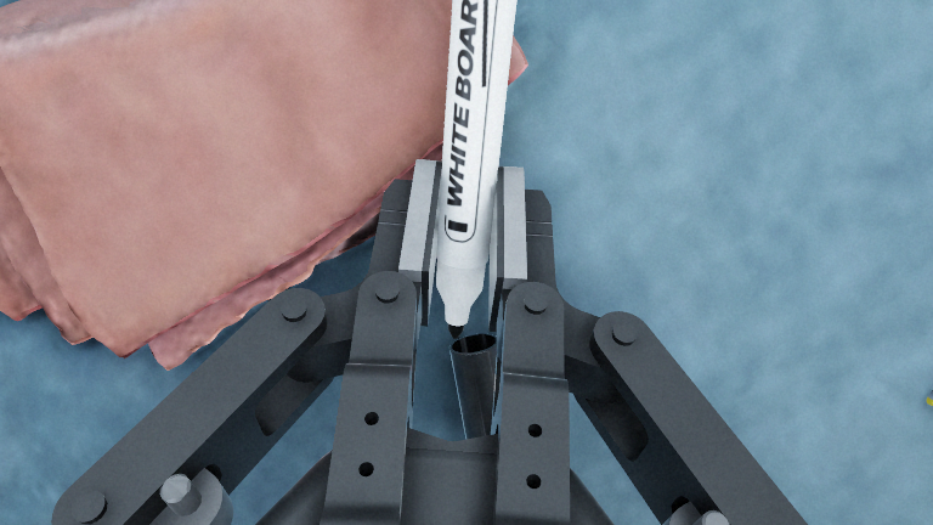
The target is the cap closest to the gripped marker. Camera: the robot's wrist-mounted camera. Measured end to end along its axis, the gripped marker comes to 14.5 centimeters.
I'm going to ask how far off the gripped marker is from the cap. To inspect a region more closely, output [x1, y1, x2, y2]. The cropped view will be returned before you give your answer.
[370, 230, 530, 390]
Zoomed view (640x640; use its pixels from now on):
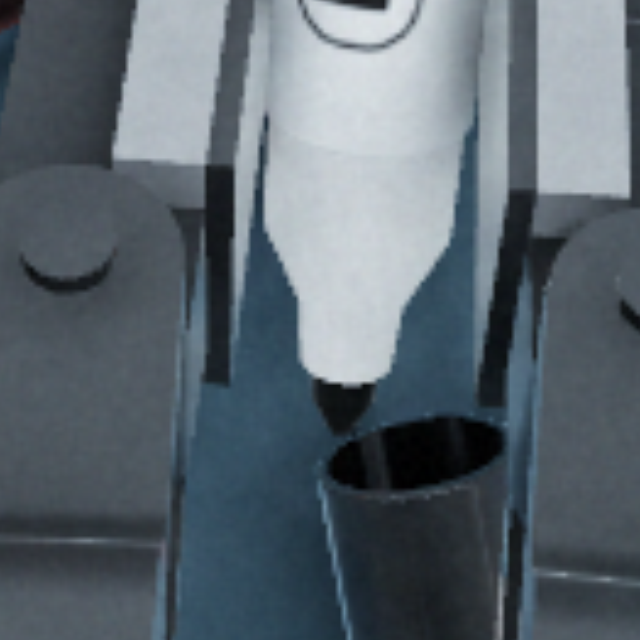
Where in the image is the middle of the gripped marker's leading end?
[340, 429]
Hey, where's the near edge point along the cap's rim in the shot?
[424, 487]
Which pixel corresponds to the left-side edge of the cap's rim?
[327, 470]
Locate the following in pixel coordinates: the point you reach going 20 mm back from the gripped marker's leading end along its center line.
[361, 187]
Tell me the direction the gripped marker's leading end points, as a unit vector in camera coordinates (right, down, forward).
[-0.08, 0.88, 0.47]
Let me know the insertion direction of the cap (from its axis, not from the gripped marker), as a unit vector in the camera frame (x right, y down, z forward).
[0.17, 0.95, 0.25]
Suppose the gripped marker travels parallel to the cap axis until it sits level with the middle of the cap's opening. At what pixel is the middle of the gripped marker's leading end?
[348, 474]
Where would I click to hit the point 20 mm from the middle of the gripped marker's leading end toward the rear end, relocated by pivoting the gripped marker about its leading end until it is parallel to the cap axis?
[290, 164]
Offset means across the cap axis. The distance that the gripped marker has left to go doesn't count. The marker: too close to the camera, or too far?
Too close
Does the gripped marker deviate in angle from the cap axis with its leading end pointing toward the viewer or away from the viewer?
Away
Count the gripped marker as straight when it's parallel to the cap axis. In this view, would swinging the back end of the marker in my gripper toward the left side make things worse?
No
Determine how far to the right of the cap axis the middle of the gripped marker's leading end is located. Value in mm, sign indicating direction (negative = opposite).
-5.1
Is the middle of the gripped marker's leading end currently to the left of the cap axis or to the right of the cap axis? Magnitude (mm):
Left, 5.1 mm
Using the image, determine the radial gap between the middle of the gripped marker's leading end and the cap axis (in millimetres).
5.3 mm
